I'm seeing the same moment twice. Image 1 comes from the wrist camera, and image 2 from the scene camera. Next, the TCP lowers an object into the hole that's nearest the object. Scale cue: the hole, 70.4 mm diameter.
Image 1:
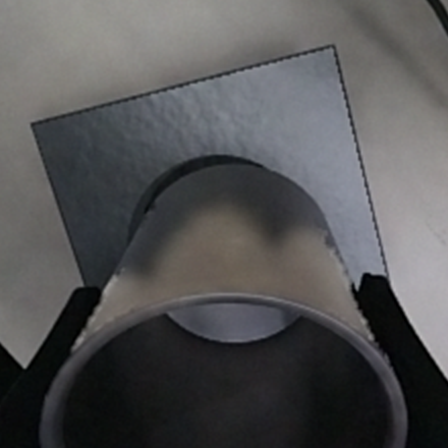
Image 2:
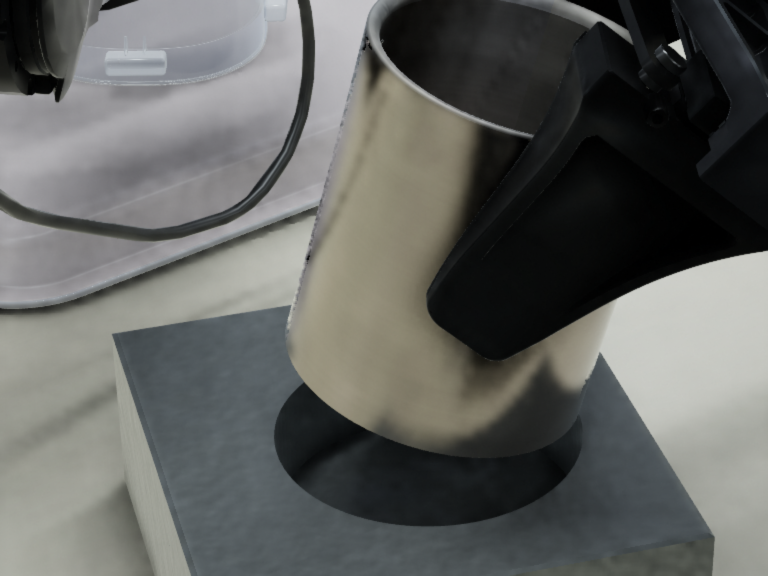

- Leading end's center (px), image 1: (236, 258)
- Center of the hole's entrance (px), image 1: (220, 247)
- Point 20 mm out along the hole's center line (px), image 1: (216, 258)
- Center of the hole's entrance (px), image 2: (428, 430)
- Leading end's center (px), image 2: (434, 363)
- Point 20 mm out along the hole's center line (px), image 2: (427, 358)
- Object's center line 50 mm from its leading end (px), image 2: (491, 177)
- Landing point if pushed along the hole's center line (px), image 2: (434, 414)
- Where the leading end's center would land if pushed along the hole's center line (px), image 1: (237, 250)
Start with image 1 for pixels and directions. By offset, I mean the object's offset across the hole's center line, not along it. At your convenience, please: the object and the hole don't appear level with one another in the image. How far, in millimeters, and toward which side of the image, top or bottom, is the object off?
Toward the bottom, 2 mm
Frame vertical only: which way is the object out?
Toward the bottom
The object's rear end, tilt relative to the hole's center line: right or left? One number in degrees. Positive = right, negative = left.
0.2
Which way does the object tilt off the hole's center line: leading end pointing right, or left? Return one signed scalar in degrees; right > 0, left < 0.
-0.2
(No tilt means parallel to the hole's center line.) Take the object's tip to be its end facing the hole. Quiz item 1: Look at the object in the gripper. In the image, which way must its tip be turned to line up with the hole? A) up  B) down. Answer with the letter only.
B
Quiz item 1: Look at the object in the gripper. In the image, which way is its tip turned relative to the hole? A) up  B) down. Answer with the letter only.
A
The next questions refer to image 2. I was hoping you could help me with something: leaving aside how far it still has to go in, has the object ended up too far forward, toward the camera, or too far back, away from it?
back
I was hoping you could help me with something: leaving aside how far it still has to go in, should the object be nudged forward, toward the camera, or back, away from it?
forward
